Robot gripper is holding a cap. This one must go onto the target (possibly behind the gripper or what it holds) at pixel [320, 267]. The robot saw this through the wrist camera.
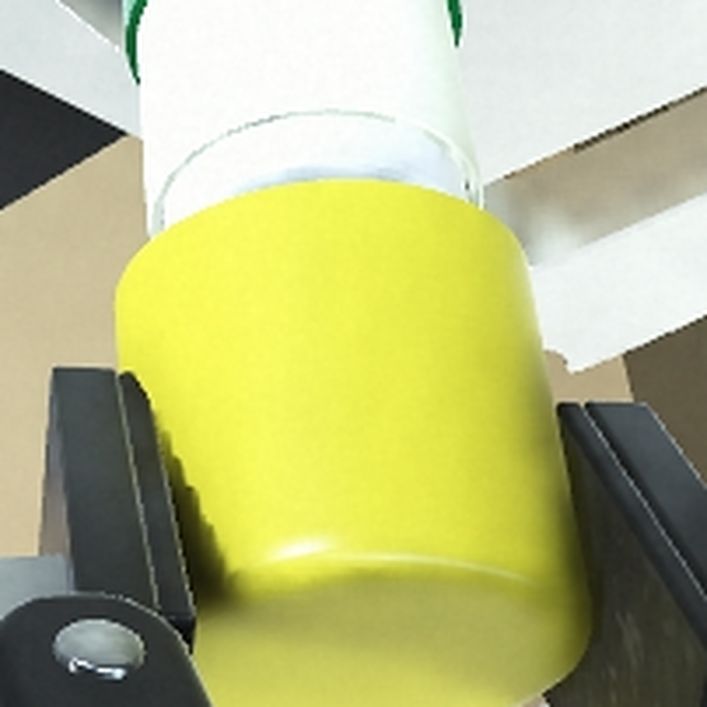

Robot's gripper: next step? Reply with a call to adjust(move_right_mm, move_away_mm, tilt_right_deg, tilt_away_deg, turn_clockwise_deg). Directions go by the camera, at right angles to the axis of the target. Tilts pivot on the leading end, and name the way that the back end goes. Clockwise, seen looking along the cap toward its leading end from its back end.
adjust(0.3, 5.5, 0, -5, 0)
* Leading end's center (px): [320, 295]
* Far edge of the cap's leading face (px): [332, 396]
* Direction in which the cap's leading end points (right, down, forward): [-0.01, -0.78, 0.63]
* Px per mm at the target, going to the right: 12.6
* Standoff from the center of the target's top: 6.9 mm
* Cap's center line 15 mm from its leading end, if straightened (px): [340, 463]
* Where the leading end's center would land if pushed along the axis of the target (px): [311, 224]
